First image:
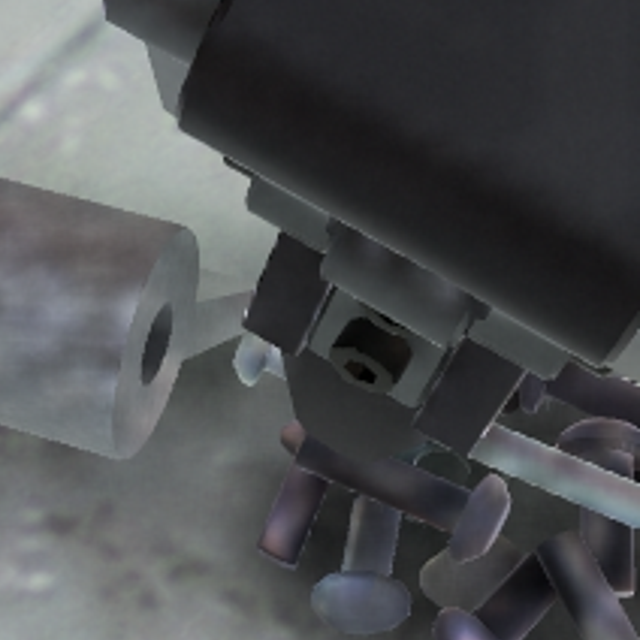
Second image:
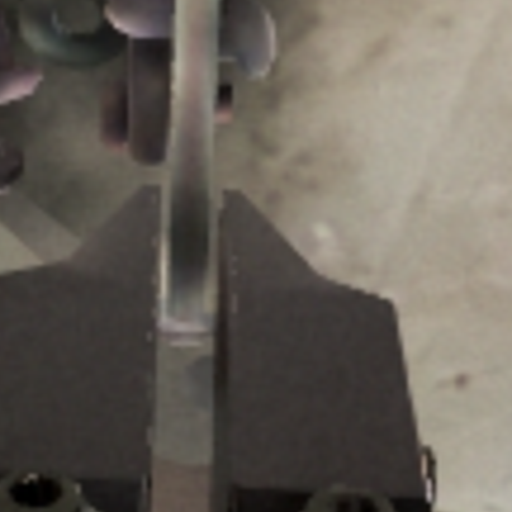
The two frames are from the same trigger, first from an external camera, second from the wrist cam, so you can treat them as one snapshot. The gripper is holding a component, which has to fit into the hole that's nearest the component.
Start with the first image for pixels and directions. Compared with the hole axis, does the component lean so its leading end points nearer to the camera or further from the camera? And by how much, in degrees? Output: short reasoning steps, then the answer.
If it were straight, the component would be seen about 78° from end-on
It's seen about 76° from end-on
Its back end leans 78 - 76 = 2° nearer to the camera, so its leading end points further from the camera
So: Further, 2 degrees
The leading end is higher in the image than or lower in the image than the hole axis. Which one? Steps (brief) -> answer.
Leading end at (241, 339), hole at (157, 344)
Gap along the axis ≈ 7.2 mm
Pushed straight in, it lands at (167, 318)
Its miss has a component of 27.2 px toward the top of the picture
Scale that way ≈ 10.84 px/mm
Offset = 27.2 / 10.84 = 2.5 mm
So: Higher
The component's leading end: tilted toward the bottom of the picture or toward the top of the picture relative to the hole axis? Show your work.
Leading end at (241, 339)
30 mm back along its center line: (556, 472)
If it were straight, that would be at (573, 430)
The difference has a component of 45.0 px toward the bottom of the picture
At about 11.52 px/mm, that's 45.0 / 11.52 = 3.9 mm
Its back end leans asin(3.9 / 30) = 7° that way, so its leading end points toward the top of the picture
So: Up
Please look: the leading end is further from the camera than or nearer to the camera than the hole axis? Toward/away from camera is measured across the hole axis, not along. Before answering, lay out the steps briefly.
The first image: leading end at (241, 339), hole at (157, 344)
The second image: leading end at (183, 333), hole at (219, 382)
Let g be the gap along the axis, d the offset away from the first image's camera, and s the offset downward in the first image
s ≈ -2.5 mm
In the first image it looks 7.2 mm out along the axis: 0.97 g + 0.24 d = 7.2
In the second image it looks 5.1 mm out along the axis: 0.7 g + 0.65 d + 0.28 s = 5.1
Solving: g = 7.1 mm, d = 1.3 mm
So: Further
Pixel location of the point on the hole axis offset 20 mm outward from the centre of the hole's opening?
(369, 403)
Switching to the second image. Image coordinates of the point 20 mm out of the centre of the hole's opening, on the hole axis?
(199, 229)
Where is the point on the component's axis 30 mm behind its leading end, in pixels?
(193, 73)
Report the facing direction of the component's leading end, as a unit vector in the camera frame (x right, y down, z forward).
[-0.06, 0.78, 0.63]
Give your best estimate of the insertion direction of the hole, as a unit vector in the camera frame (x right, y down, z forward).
[0.06, 0.75, 0.66]
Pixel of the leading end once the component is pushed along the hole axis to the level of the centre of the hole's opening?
(191, 385)
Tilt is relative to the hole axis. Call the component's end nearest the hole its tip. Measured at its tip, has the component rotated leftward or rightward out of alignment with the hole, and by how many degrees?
Leftward, 8°
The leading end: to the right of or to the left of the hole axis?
Left
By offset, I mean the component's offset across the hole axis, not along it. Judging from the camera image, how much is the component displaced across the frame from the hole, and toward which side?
2.8 mm toward the left
